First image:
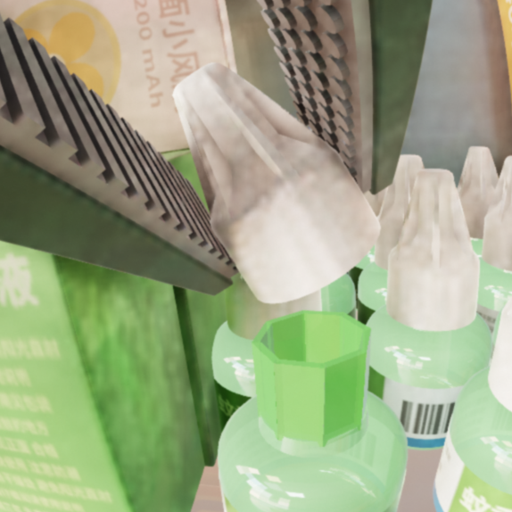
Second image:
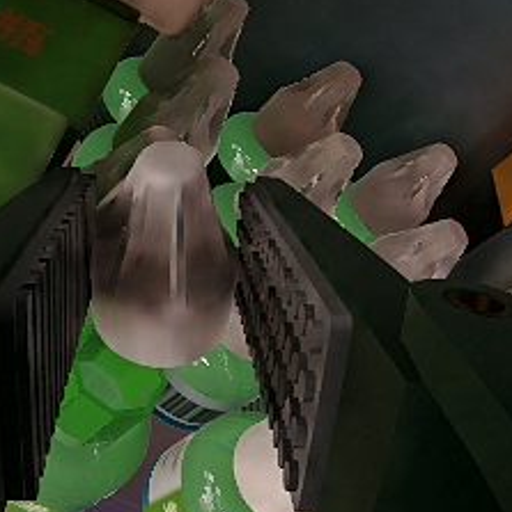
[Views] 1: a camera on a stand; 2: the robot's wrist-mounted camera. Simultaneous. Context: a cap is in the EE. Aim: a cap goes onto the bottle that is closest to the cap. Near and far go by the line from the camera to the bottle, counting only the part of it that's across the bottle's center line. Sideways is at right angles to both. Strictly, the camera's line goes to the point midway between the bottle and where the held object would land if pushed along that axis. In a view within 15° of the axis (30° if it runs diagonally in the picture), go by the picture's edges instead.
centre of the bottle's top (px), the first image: (312, 335)
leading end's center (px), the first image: (316, 257)
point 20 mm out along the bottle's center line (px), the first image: (307, 223)
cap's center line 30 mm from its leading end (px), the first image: (224, 118)
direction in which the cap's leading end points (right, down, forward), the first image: [0.58, 0.76, 0.28]
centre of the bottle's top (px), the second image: (119, 368)
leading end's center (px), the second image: (161, 307)
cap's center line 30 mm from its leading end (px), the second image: (168, 200)
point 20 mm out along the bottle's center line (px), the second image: (169, 321)
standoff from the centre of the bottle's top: 11 mm
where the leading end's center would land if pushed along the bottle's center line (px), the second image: (135, 333)
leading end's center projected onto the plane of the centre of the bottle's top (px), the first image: (318, 311)

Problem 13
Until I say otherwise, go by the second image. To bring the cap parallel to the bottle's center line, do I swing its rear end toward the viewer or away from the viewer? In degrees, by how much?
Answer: away, 16°

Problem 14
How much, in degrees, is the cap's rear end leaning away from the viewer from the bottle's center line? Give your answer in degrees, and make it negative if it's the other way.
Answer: -16

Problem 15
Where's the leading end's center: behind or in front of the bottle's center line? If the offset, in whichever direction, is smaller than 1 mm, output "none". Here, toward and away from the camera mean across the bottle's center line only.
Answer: behind

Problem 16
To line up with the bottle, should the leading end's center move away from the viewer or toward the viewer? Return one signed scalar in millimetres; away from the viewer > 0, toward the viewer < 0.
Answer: -9

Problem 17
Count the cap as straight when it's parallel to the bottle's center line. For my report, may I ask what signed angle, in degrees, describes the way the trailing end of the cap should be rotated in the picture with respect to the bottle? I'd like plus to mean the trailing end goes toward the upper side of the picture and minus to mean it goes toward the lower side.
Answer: -22°

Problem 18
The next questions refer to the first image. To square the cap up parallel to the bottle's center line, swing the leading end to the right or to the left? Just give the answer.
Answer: left

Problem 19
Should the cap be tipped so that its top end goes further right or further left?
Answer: right
